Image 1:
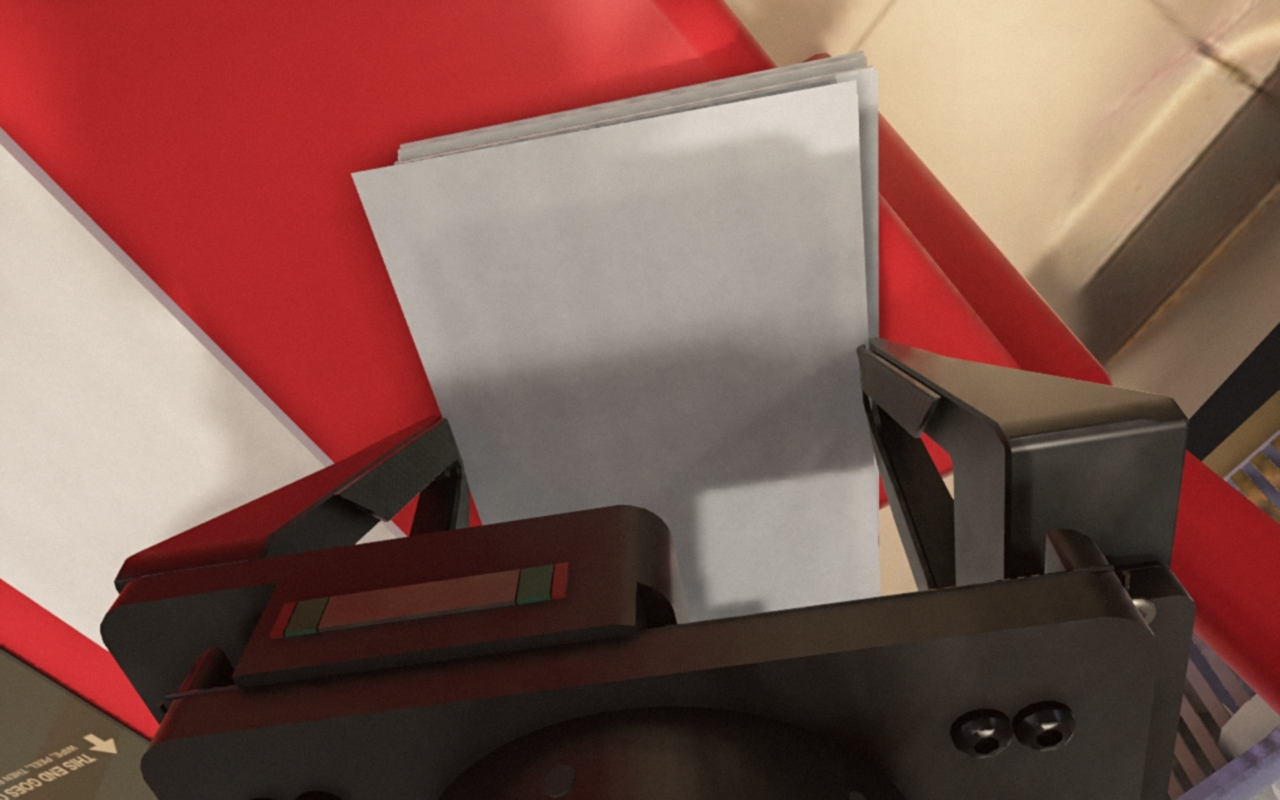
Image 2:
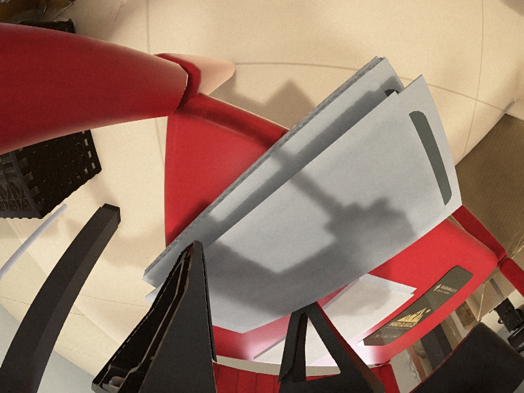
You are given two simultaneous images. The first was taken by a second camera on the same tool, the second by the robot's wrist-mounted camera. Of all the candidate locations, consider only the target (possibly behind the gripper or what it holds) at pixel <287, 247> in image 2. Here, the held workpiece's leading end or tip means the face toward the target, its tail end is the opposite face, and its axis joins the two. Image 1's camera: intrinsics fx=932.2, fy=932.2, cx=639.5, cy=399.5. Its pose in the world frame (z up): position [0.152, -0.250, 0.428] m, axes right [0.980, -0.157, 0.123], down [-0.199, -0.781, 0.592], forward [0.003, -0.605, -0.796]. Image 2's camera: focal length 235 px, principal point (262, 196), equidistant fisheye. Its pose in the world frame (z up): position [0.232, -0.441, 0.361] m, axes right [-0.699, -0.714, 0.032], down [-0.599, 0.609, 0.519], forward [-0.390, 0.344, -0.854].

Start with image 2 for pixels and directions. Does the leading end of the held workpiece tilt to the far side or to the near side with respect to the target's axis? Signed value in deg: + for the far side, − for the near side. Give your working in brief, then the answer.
If it were straight, the held workpiece would be seen about 49° from end-on
It's seen about 56° from end-on
Its tail end leans 56 - 49 = 7° to the far side, so its leading end points to the near side
So: -7
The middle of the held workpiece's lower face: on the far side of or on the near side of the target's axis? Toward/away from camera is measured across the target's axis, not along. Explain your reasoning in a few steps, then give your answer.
Image 2: leading end at (299, 264), target at (287, 247)
Image 1: leading end at (678, 527), target at (697, 490)
Let g be the gap along the axis, d the offset away from image 2's camera, and s the offset to the right in image 2
s ≈ 4.4 mm
In image 2 it looks 9.2 mm out along the axis: 0.7 g + 0.71 d - 0.02 s = 9.2
In image 1 it looks 6.8 mm out along the axis: 0.69 g - 0.42 d + 0.59 s = 6.8
Solving: g = 8.8 mm, d = 4.4 mm
So: far side
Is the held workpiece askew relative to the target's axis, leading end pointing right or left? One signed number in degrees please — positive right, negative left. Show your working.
Leading end at (299, 264)
10 mm back along its center line: (303, 281)
If it were straight, that would be at (302, 279)
The difference has a component of 0.3 px right
At about 2.14 px/mm, that's 0.3 / 2.14 = 0.1 mm
Its tail end leans asin(0.1 / 10) = 1° that way, so its leading end points left
So: -1
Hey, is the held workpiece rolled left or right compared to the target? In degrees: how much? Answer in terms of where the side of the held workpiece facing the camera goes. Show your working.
Across its leading end, its midline runs from (198, 317) to (450, 154)
Matched to the target, that would run from (198, 317) to (450, 154)
So it's rolled about 0°
So: 0°
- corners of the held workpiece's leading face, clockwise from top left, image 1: (360, 176), (857, 92), (878, 747), (574, 781)
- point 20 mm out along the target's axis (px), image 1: (714, 554)
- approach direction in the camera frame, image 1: [-0.12, -0.59, 0.80]
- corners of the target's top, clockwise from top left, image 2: (140, 279), (381, 60), (447, 194), (237, 329)
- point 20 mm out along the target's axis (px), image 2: (292, 278)
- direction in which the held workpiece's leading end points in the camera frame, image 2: [-0.07, -0.61, 0.79]
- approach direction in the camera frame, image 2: [-0.03, -0.52, 0.85]
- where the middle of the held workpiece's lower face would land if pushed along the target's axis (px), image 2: (297, 251)
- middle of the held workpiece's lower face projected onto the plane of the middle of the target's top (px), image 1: (672, 500)
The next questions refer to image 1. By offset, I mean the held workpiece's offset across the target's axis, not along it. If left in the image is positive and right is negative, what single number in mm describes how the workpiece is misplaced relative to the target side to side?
+6.1 mm
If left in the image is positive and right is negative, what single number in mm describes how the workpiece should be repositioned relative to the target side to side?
-6.1 mm
